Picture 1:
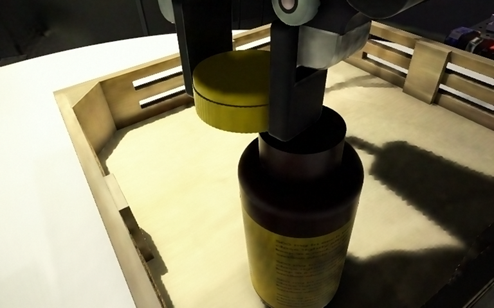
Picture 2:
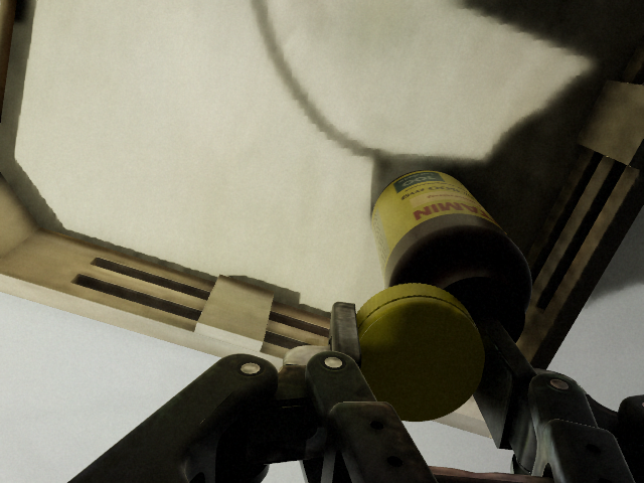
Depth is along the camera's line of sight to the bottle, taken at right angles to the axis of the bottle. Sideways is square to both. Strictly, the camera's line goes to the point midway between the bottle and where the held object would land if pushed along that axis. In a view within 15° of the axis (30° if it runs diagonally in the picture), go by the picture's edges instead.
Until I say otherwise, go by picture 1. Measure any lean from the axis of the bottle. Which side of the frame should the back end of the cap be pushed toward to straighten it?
Left

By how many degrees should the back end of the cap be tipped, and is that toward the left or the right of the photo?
2.5°, toward the left.

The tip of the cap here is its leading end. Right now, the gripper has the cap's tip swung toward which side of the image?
Left

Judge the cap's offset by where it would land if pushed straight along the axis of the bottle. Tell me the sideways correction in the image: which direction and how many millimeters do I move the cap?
Right, 19.5 mm

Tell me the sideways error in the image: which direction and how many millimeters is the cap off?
Left, 19.5 mm

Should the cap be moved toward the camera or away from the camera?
toward the camera

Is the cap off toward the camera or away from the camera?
away from the camera

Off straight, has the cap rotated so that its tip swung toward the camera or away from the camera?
Toward the camera

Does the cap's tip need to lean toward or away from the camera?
It needs to lean away from the camera.
